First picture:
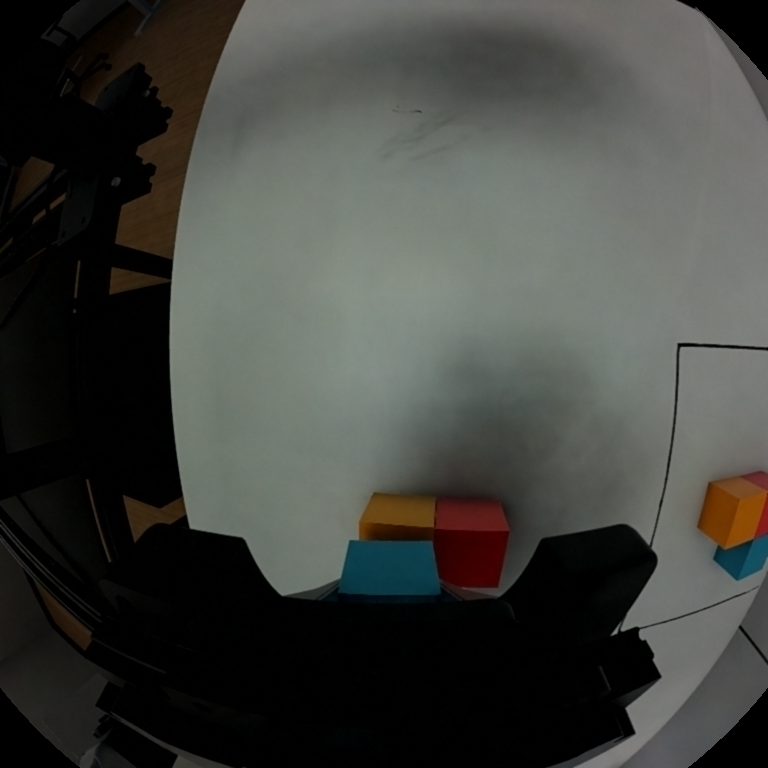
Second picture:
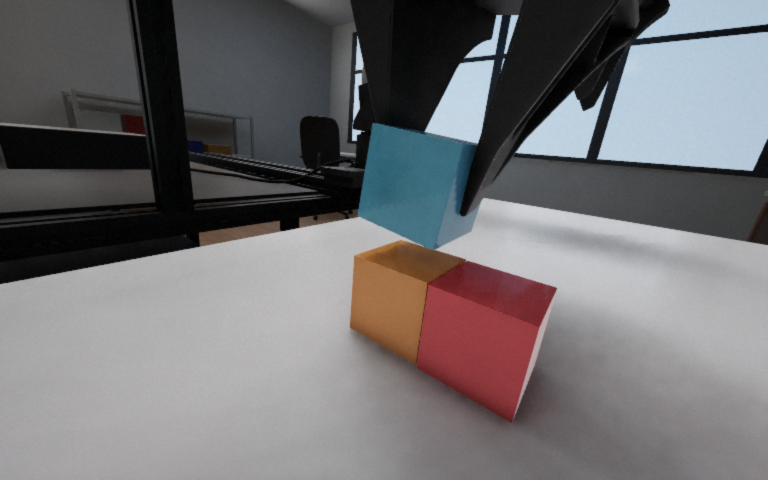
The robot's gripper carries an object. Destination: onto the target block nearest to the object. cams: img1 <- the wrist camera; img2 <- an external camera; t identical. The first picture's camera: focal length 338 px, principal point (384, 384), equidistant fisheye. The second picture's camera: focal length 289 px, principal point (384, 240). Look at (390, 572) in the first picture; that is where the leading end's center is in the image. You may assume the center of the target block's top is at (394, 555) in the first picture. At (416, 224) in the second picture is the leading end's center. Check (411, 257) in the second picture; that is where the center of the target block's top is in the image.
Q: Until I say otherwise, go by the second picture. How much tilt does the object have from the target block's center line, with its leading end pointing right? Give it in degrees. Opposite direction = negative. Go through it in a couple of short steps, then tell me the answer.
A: Leading end at (416, 224)
30 mm back along its center line: (432, 159)
If it were straight, that would be at (424, 158)
The difference has a component of 8.0 px right
At about 2.32 px/mm, that's 8.0 / 2.32 = 3.4 mm
Its back end leans asin(3.4 / 30) = 7° that way, so its leading end points left
Final answer: -7
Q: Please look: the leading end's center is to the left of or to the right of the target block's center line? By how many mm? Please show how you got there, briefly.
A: Leading end at (416, 224), target block at (411, 257)
Gap along the axis ≈ 16.6 mm
Pushed straight on, it lands at (412, 257)
Its miss has a component of 0.3 px right
Scale that way ≈ 2.07 px/mm
Offset = 0.3 / 2.07 = 0.1 mm
Final answer: 0.1 mm right
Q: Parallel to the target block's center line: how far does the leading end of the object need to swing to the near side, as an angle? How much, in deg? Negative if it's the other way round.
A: +5
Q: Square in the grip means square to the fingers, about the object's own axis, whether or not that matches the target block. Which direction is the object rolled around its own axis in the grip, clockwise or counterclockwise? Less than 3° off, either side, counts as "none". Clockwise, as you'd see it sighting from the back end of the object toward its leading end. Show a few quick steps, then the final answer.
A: Across its leading end, its midline runs from (383, 210) to (454, 240)
Square in the fingers, that would run from (383, 210) to (454, 240)
So it's rolled about 0°
Final answer: none
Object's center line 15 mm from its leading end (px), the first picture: (389, 591)
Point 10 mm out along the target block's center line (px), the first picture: (391, 565)
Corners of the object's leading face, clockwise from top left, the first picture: (349, 539), (431, 540), (426, 599), (352, 598)
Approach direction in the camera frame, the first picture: [0.17, -0.09, 0.98]
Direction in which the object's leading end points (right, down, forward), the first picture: [0.03, -0.12, 0.99]
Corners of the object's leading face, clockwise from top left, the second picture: (356, 215), (404, 205), (471, 231), (433, 250)
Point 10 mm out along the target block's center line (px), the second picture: (414, 237)
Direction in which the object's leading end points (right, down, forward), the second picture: [-0.19, 0.90, 0.39]
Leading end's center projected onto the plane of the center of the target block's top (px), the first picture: (394, 554)
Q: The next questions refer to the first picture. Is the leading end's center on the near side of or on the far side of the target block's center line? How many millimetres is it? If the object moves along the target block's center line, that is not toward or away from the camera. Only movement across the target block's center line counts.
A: 0.2 mm to the near side
